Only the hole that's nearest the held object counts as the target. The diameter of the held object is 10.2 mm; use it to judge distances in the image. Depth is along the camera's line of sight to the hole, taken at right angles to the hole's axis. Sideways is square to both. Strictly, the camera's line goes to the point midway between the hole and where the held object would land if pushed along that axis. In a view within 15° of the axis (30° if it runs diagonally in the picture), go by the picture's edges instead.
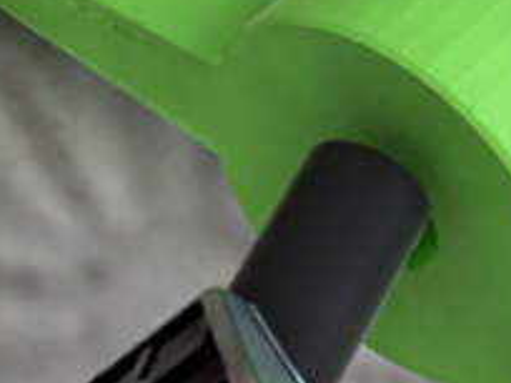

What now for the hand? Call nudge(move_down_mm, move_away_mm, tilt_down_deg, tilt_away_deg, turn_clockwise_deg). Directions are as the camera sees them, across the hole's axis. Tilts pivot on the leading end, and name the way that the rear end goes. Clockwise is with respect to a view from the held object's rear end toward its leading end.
nudge(1.9, 5.3, -15, 3, 0)
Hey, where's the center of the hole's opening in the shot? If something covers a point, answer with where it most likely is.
(379, 211)
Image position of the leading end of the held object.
(366, 188)
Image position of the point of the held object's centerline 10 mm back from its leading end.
(309, 288)
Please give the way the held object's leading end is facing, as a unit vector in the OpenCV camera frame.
[0.47, -0.68, 0.56]
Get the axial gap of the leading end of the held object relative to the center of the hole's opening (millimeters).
3 mm
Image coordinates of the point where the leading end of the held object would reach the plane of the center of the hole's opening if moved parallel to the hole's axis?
(389, 167)
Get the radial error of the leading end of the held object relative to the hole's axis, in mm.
6 mm
